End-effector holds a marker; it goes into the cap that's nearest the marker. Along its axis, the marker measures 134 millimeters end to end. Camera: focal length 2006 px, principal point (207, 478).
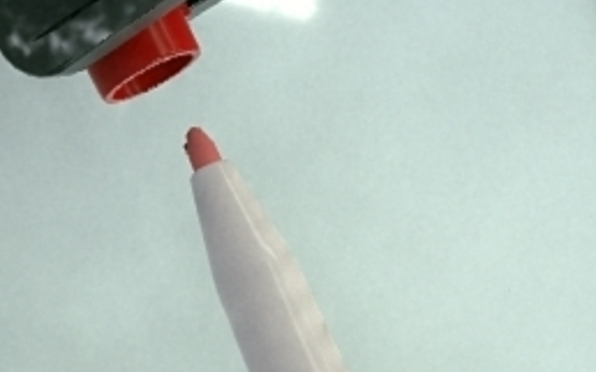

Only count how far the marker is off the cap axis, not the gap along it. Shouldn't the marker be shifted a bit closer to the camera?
No
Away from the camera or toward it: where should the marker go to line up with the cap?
Away from it
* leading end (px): (191, 128)
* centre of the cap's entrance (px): (152, 77)
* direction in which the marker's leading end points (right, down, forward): [-0.39, -0.92, 0.06]
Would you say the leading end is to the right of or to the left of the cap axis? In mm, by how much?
1.1 mm right
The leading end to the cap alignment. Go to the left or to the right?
left
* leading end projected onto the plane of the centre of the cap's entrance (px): (160, 68)
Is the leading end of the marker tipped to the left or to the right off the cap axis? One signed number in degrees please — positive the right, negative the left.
4
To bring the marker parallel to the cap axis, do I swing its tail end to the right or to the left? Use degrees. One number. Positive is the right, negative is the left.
4
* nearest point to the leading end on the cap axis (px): (183, 137)
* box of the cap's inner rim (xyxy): [111, 53, 193, 99]
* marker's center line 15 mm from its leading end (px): (254, 273)
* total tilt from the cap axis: 5°
